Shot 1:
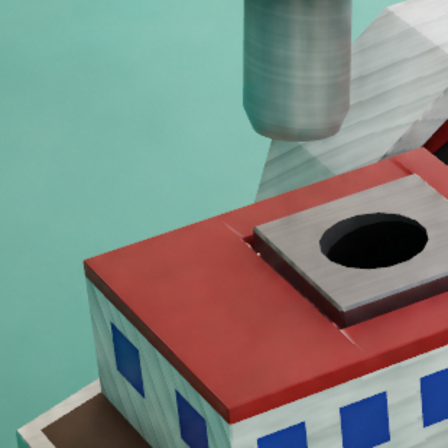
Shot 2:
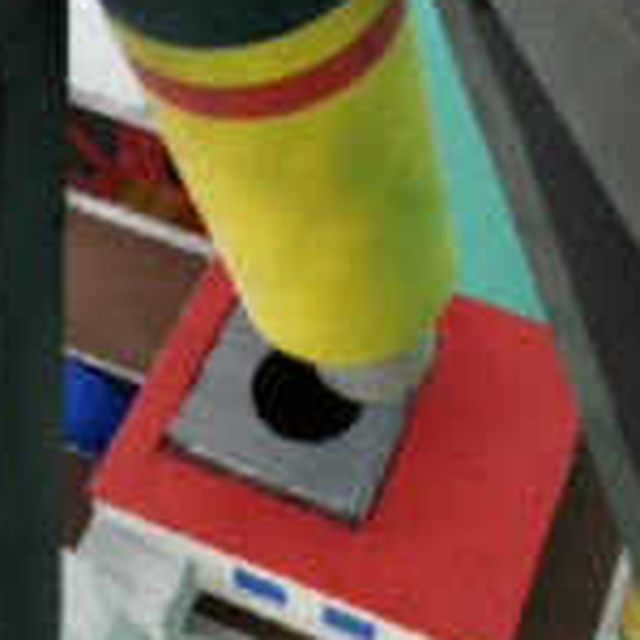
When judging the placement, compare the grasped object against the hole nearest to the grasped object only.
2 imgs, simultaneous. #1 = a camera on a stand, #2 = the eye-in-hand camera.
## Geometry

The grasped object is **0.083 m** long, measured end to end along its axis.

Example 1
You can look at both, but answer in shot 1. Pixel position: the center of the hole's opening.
(373, 240)

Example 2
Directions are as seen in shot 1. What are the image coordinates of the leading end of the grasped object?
(296, 126)

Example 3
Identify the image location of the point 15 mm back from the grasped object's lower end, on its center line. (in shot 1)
(297, 17)

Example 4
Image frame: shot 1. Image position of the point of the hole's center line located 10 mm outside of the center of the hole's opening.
(368, 176)

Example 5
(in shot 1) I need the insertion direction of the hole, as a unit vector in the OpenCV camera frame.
[0.04, 0.85, 0.53]

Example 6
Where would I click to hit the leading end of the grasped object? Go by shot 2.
(377, 355)

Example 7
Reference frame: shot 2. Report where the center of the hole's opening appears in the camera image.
(309, 389)

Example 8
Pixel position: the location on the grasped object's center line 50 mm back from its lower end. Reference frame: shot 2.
(292, 94)

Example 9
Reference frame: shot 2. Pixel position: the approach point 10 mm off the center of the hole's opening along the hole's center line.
(309, 353)

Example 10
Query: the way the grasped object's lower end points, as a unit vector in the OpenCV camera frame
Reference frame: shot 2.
[0.16, 0.56, 0.82]

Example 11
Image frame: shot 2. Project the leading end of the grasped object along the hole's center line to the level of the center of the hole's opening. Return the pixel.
(370, 427)

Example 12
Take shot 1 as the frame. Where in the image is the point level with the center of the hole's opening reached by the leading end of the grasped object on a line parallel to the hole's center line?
(308, 255)

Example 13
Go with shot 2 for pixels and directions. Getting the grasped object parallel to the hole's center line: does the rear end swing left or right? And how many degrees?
Right, 10°

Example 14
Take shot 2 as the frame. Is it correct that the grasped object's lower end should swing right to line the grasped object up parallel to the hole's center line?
No

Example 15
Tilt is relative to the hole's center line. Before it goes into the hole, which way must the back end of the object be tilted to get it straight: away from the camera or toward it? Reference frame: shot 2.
The back end must be tilted 2° away from the camera.

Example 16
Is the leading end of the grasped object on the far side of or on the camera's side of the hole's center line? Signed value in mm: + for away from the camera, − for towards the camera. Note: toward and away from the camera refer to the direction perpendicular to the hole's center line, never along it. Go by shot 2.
-4.8

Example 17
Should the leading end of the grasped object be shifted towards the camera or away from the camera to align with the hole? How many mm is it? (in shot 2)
Away, 4.8 mm

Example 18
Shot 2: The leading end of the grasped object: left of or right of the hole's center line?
Right

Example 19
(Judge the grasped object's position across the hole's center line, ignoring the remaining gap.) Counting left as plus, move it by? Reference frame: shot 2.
8.0 mm
